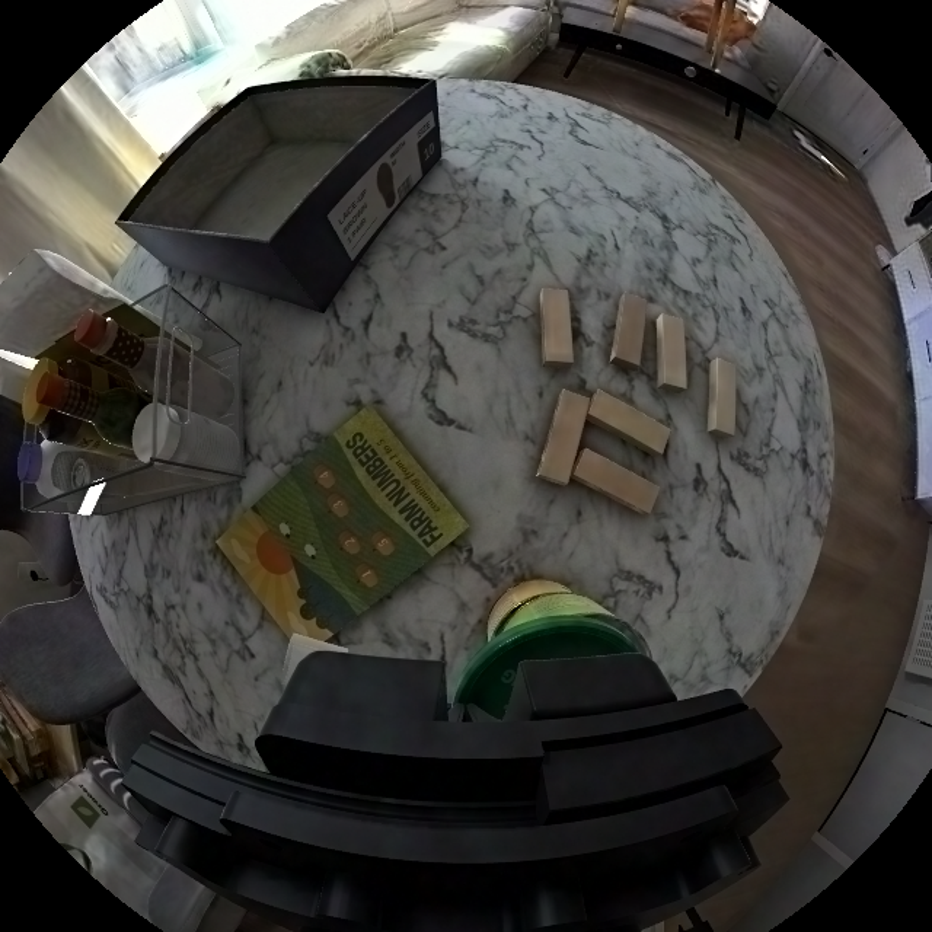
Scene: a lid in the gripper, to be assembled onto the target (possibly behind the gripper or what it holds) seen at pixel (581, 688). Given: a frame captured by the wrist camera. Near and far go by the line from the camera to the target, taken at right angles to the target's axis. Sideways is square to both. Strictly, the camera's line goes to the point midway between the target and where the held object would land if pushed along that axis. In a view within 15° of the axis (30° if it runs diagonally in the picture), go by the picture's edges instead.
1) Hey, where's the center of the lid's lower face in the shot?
(553, 706)
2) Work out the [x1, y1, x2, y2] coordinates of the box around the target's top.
[502, 613, 652, 752]
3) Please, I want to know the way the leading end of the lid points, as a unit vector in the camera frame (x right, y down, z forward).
[0.00, 0.09, 1.00]
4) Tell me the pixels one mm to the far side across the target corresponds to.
1.5
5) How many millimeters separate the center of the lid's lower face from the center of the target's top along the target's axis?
33.0 mm
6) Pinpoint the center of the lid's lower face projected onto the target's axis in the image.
(599, 716)
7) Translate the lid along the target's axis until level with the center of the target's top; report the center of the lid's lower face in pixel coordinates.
(541, 677)
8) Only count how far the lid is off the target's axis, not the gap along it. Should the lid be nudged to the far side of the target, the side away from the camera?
Yes
